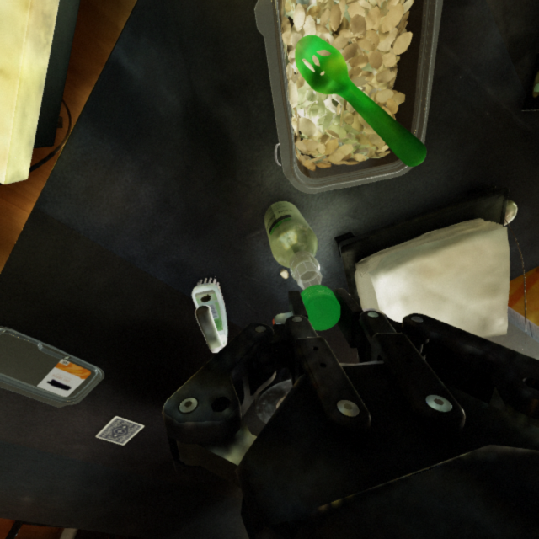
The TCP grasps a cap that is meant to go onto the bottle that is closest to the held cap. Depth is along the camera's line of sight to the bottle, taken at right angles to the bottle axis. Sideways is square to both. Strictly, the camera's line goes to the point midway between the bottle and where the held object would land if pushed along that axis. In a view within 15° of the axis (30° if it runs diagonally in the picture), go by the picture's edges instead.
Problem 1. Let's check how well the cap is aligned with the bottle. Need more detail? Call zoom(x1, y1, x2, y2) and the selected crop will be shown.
zoom(270, 250, 380, 360)
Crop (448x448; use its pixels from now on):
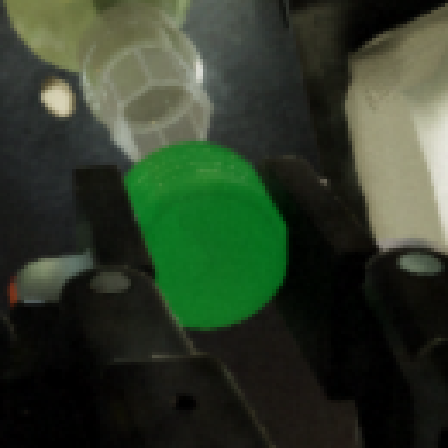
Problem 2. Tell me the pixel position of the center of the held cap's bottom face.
[187, 208]
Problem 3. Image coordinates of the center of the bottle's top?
[162, 123]
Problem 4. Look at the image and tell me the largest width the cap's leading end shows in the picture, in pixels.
152 px
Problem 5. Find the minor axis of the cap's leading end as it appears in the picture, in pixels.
136 px
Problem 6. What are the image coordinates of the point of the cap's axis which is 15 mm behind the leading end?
[205, 251]
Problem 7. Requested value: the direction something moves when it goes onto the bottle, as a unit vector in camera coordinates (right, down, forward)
[-0.10, -0.48, 0.87]
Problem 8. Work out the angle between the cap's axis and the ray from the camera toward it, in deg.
27°
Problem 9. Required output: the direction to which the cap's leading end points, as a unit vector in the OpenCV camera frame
[-0.01, -0.31, 0.95]
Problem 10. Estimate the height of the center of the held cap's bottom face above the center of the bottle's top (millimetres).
31.7 mm
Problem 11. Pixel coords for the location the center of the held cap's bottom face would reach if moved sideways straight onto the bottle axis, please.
[207, 221]
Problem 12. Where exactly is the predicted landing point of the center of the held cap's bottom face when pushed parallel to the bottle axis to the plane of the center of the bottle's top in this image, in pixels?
[144, 111]
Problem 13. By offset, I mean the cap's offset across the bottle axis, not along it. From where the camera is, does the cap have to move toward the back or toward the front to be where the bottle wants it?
back
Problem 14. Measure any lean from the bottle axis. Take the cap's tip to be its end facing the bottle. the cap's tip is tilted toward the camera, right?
no
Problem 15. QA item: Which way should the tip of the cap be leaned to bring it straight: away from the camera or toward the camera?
The tip should be leaned 12° toward the camera.
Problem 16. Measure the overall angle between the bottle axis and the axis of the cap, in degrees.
12°
